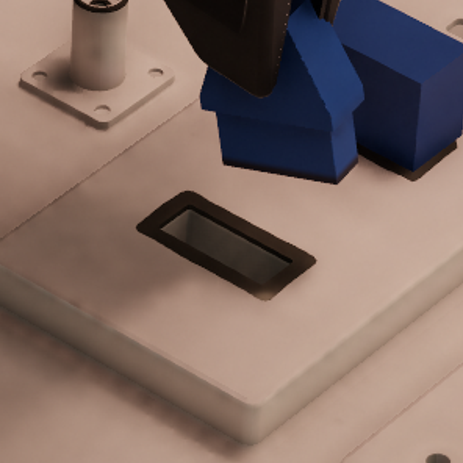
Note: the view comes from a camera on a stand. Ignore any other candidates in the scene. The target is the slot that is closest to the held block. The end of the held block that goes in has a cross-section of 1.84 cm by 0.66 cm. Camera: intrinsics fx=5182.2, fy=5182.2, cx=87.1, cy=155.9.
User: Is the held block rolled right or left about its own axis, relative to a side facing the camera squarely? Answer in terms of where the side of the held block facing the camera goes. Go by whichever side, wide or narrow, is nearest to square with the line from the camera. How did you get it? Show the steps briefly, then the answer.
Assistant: Across its leading end, its midline runs from (233, 153) to (348, 173)
Square to the camera, that would run from (225, 172) to (355, 154)
So it's rolled about 32° left
=> Left
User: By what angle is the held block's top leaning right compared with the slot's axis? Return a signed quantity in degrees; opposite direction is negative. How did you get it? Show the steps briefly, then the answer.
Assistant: Leading end at (290, 163)
10 mm back along its center line: (282, 102)
If it were straight, that would be at (294, 107)
The difference has a component of 12.6 px left
At about 7.16 px/mm, that's 12.6 / 7.16 = 1.8 mm
Its top leans asin(1.8 / 10) = 10° that way, so its leading end points right
=> -10
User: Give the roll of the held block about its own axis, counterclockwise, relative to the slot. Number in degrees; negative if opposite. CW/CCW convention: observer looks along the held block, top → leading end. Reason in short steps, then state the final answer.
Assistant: Across its leading end, its midline runs from (233, 153) to (348, 173)
Matched to the slot, that would run from (240, 148) to (341, 179)
So it's rolled about 10° counterclockwise
=> 10
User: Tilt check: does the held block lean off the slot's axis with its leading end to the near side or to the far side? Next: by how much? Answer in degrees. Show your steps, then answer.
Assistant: Leading end at (290, 163)
10 mm back along its center line: (282, 102)
If it were straight, that would be at (294, 107)
The difference has a component of 5.5 px to the far side
At about 4.36 px/mm, that's 5.5 / 4.36 = 1.3 mm
Its top leans asin(1.3 / 10) = 7° that way, so its leading end points to the near side
=> Near side, 7°
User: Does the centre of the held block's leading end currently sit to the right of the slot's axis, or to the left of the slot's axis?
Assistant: Right
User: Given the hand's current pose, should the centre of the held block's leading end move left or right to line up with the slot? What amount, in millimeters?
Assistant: Left, 8.5 mm
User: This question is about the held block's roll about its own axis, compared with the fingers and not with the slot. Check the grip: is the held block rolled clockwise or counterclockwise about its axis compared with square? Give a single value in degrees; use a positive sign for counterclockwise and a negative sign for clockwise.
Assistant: 11
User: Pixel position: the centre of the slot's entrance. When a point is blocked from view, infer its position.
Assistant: (225, 244)
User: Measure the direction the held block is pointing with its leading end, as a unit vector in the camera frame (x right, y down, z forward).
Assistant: [0.14, 0.86, 0.50]
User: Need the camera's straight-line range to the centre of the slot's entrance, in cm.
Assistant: 74.0 cm
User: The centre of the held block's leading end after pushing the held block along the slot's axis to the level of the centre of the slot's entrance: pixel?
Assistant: (284, 247)
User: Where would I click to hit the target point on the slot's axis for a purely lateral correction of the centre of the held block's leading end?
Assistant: (230, 159)
